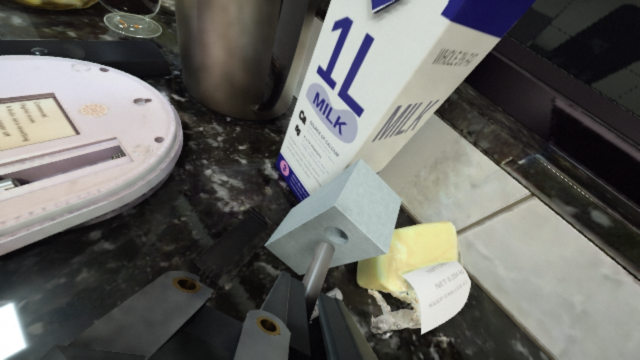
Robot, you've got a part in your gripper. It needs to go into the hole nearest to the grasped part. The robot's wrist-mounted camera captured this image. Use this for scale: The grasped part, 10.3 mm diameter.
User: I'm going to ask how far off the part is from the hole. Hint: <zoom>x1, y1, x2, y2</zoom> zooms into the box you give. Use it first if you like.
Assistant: <zoom>270, 230, 380, 340</zoom>
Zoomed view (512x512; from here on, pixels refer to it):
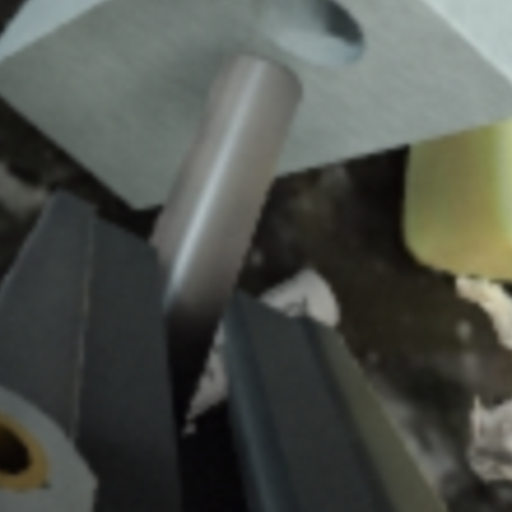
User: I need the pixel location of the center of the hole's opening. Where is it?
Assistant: (307, 25)
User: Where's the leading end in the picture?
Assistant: (266, 69)
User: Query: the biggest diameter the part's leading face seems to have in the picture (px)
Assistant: 85 px
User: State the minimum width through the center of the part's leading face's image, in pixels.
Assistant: 31 px
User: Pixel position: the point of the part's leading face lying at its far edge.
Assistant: (259, 82)
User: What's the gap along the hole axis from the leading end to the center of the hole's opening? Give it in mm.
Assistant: 5.1 mm
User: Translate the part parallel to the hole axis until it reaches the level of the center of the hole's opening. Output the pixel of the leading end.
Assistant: (282, 37)
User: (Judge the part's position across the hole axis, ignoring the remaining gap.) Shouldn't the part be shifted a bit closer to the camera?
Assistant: Yes
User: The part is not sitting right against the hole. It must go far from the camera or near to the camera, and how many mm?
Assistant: Near to the camera, by 5.1 mm.
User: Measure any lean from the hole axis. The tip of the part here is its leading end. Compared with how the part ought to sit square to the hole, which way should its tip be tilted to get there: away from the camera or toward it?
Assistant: Away from the camera
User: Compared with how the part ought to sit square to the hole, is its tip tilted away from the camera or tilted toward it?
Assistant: Toward it
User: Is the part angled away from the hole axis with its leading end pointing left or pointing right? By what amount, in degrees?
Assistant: left, 5.4°
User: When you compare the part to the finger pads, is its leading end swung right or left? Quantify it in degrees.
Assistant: 0.0°
